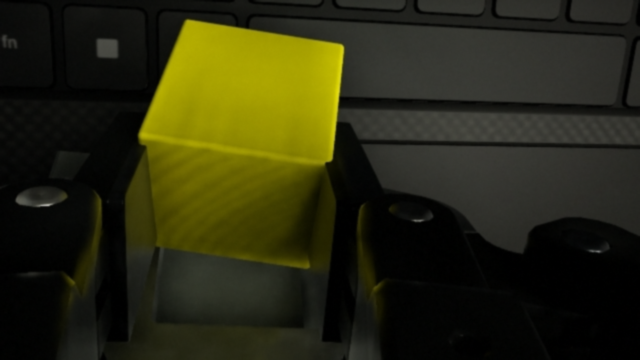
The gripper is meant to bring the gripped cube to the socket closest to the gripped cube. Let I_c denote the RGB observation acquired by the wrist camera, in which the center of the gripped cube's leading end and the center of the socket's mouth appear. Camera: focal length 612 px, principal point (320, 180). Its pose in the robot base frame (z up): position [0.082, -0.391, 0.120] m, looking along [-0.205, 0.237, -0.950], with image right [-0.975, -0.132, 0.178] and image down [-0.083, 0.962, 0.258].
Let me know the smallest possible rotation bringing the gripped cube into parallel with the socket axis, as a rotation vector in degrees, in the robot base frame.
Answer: [5, -2, -4]
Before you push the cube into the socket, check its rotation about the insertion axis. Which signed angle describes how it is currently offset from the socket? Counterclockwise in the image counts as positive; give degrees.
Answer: -9°
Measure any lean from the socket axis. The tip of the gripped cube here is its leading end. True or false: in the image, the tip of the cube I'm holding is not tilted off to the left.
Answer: True
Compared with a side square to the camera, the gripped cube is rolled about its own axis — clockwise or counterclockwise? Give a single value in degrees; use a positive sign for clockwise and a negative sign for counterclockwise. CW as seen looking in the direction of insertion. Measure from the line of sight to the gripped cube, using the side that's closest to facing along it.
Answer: 7
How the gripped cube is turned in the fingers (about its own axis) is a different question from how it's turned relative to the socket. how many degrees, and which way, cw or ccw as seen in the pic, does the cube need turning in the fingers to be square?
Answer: 8° ccw
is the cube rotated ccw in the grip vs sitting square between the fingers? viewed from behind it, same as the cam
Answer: no
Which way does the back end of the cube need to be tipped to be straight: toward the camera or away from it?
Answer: The back end needs to be tipped away from the camera.
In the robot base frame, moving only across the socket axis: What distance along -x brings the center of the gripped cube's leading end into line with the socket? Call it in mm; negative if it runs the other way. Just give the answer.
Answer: -0.3
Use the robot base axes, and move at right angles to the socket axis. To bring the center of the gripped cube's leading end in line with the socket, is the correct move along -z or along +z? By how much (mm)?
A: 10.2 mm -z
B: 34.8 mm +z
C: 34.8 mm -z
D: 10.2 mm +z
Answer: D
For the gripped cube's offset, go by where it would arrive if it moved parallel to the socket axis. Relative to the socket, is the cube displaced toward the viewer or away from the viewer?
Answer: Away from the viewer
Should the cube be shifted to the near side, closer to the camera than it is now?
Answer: Yes
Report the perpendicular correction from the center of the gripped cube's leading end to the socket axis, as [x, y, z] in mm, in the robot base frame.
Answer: [0.3, 5.8, 10.2]
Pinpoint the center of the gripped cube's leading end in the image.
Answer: (245, 195)
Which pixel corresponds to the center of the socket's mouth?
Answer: (241, 253)
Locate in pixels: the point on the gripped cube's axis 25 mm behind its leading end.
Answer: (251, 101)
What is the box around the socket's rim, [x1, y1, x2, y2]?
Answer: [150, 187, 326, 329]
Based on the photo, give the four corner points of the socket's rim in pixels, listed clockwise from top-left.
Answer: (167, 187), (312, 198), (326, 329), (150, 322)
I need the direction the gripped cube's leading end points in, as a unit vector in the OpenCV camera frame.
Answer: [-0.13, 0.65, 0.75]
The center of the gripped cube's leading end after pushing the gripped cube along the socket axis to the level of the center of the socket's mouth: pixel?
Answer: (243, 207)
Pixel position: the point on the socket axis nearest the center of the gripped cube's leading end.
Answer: (243, 241)
